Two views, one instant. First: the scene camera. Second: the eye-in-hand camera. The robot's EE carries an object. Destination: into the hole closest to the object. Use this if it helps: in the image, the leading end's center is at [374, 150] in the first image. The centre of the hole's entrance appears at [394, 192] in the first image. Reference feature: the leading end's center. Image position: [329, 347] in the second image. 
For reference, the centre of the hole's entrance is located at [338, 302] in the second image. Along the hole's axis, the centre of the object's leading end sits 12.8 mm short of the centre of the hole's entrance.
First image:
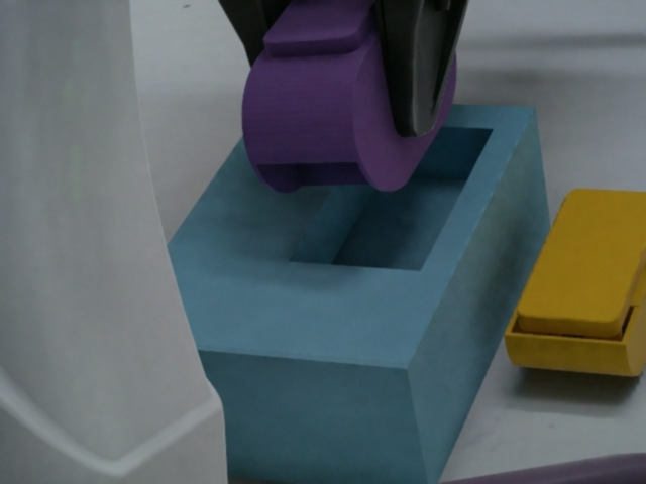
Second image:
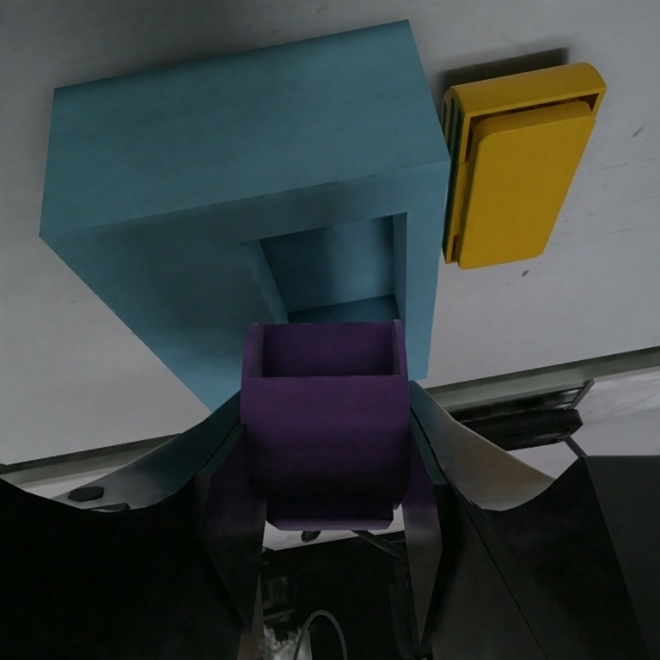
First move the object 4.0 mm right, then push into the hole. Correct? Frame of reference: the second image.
No. Swing the object's tail end 8 degrees right and 3 degrees closer to the camera, pivoting on its leading end. Twist it 4 degrees counterclockwise, as seen from its tail end. Then make that move, and slide it straight in.
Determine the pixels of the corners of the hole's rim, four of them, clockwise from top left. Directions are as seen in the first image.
[371, 123], [493, 128], [420, 271], [288, 261]
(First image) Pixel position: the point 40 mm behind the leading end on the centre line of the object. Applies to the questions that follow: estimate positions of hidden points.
[328, 21]
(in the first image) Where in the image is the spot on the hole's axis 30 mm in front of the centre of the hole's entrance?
[377, 96]
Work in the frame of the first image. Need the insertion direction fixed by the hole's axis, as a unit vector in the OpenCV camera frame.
[0.17, 0.82, 0.55]
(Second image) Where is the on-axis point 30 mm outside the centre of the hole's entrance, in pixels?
[356, 410]
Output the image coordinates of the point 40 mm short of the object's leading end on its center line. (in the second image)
[331, 512]
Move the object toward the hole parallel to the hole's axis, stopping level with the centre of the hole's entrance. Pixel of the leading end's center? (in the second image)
[323, 303]
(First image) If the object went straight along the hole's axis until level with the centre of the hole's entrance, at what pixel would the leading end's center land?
[381, 190]
